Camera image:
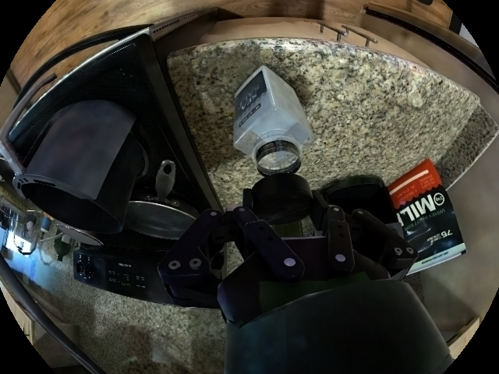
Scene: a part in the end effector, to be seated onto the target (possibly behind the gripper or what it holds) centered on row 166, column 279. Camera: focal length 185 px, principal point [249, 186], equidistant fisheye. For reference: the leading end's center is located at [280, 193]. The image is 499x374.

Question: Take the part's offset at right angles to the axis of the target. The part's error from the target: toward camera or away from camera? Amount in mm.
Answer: Toward camera, 6.1 mm.
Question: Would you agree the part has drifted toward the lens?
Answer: Yes
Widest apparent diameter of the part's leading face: 60 px
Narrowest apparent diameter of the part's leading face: 36 px
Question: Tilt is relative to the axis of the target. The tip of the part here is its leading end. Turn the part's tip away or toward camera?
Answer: toward
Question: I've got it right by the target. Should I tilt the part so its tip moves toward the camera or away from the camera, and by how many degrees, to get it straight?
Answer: Tip toward the camera, 7°
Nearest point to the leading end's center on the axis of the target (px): [284, 195]
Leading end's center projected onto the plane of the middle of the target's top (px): [276, 163]
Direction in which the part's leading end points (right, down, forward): [-0.01, -0.78, 0.63]
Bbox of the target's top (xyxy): [255, 150, 302, 179]
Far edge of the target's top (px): [281, 179]
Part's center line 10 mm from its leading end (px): [281, 202]
